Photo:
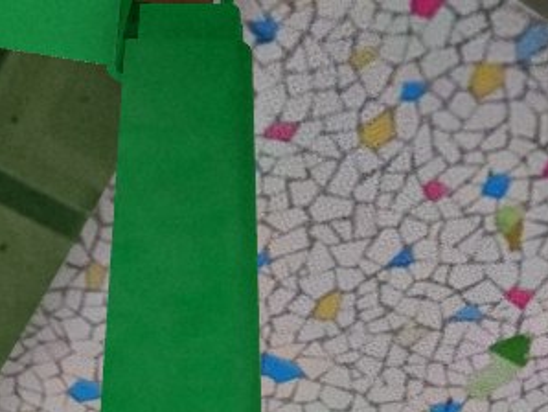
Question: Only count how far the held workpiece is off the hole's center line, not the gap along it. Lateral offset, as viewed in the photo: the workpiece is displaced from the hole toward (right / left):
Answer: Right
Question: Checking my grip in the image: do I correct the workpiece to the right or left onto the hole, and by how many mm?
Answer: Left, 3.9 mm
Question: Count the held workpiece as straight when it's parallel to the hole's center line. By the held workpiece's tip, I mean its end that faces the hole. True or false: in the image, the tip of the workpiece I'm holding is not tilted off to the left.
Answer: False
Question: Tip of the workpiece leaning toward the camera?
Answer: Yes
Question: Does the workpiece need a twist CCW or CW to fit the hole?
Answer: It needs an 8° twist CW.
